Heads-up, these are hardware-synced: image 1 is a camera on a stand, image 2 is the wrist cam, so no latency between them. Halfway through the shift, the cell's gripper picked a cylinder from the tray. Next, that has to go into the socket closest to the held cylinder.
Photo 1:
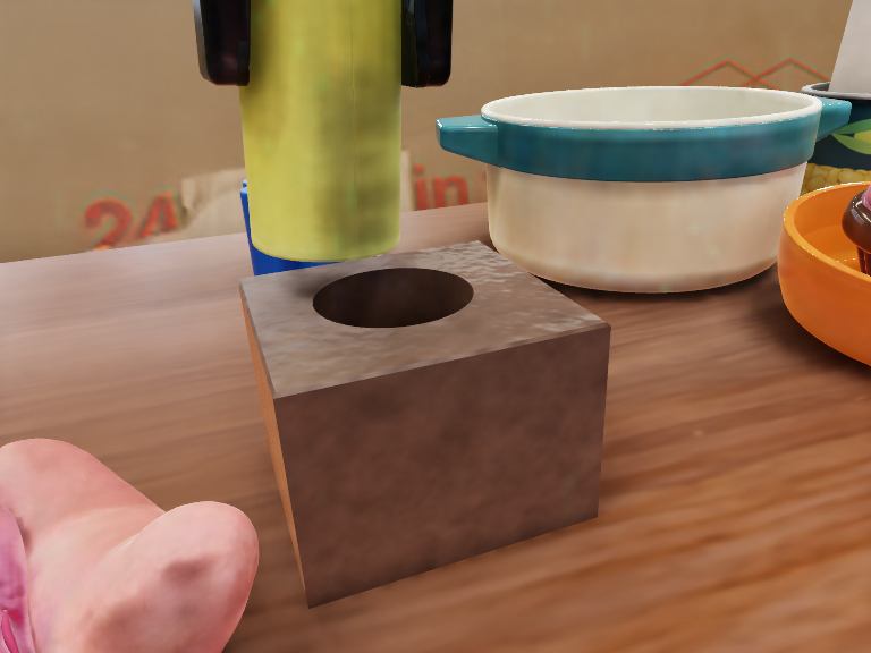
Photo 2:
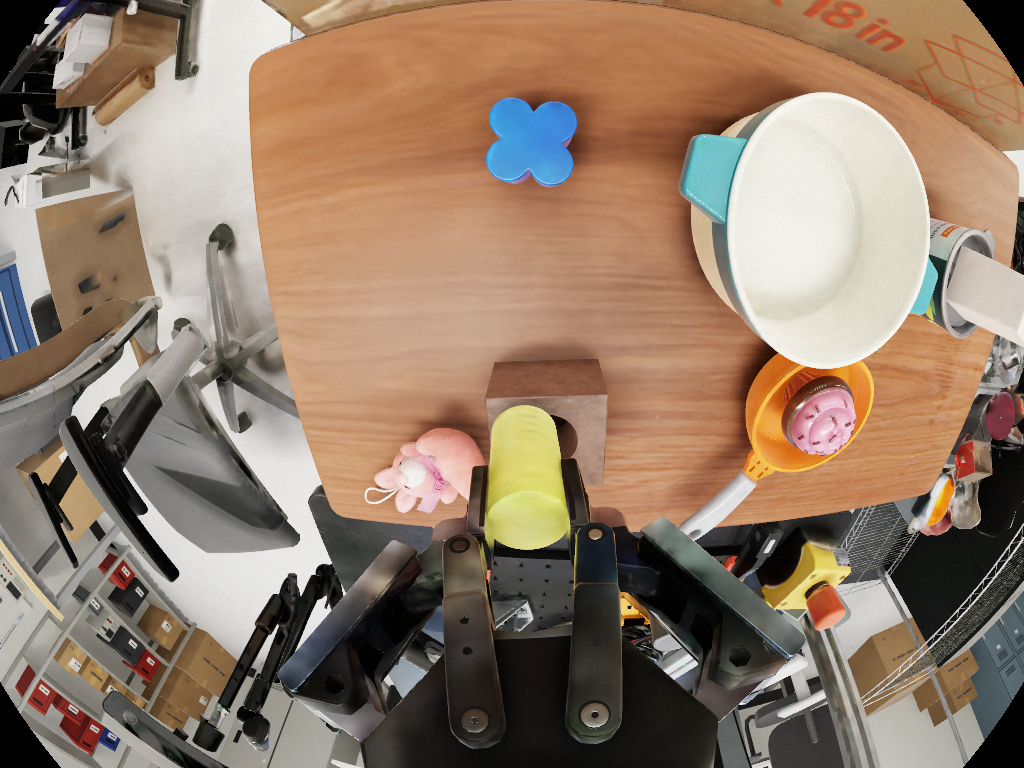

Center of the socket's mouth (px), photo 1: [393, 294]
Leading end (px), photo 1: [327, 241]
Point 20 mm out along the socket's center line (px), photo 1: [385, 195]
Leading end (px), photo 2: [524, 432]
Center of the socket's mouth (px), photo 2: [545, 441]
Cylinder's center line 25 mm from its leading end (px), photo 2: [525, 466]
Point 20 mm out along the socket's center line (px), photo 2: [545, 466]
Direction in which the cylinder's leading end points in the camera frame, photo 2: [0.00, -0.46, 0.89]
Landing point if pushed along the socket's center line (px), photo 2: [525, 421]
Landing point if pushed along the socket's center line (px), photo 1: [332, 283]

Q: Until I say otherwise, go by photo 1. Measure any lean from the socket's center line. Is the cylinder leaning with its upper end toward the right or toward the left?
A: Its upper end is leaning toward the right.

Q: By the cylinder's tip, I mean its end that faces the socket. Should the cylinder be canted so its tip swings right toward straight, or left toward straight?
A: Right

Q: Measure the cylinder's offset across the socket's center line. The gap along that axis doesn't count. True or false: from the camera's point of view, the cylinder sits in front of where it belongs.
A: False

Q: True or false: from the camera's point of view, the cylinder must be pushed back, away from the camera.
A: False

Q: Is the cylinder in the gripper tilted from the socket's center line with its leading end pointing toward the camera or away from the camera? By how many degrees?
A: 0.6 deg toward

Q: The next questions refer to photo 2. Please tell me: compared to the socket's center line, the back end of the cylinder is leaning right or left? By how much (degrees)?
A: 4.4 deg right
